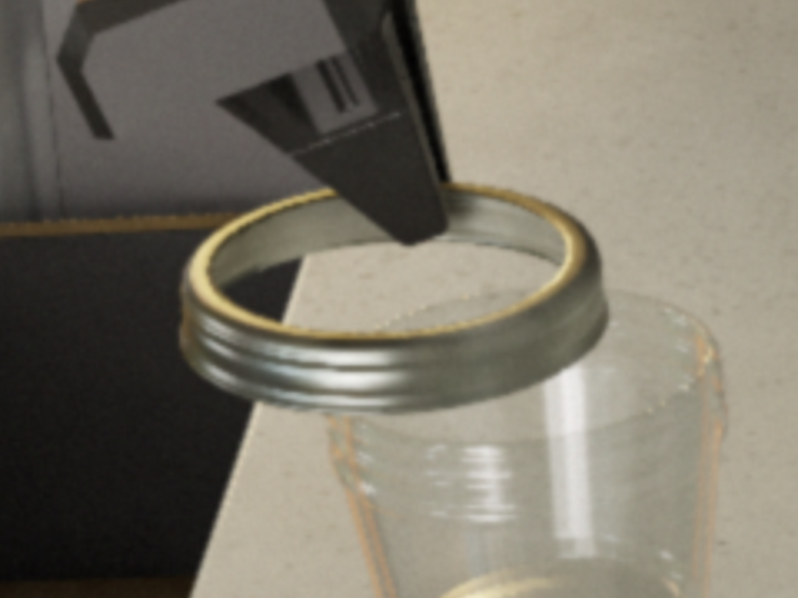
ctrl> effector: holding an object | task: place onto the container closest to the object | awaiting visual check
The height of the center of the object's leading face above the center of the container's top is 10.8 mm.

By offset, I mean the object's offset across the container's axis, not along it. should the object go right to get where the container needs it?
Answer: yes
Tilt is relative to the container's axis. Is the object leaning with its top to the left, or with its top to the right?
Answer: Top to the right
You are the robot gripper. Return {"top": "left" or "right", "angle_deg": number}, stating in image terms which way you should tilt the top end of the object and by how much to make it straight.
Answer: {"top": "left", "angle_deg": 2}
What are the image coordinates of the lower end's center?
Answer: (394, 326)
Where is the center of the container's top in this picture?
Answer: (521, 362)
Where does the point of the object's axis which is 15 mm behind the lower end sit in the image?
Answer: (390, 260)
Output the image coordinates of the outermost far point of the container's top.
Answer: (511, 286)
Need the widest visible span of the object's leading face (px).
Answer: 429 px
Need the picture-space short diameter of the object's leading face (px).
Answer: 175 px
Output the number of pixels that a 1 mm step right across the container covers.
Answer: 4.8
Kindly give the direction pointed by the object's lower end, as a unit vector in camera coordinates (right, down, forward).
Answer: [0.07, 0.92, 0.39]
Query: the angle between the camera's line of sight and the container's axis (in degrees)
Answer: 66°
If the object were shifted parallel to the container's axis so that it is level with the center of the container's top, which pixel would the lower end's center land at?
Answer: (400, 373)
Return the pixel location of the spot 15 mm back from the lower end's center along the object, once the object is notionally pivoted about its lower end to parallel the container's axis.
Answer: (387, 259)
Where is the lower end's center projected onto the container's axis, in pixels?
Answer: (516, 315)
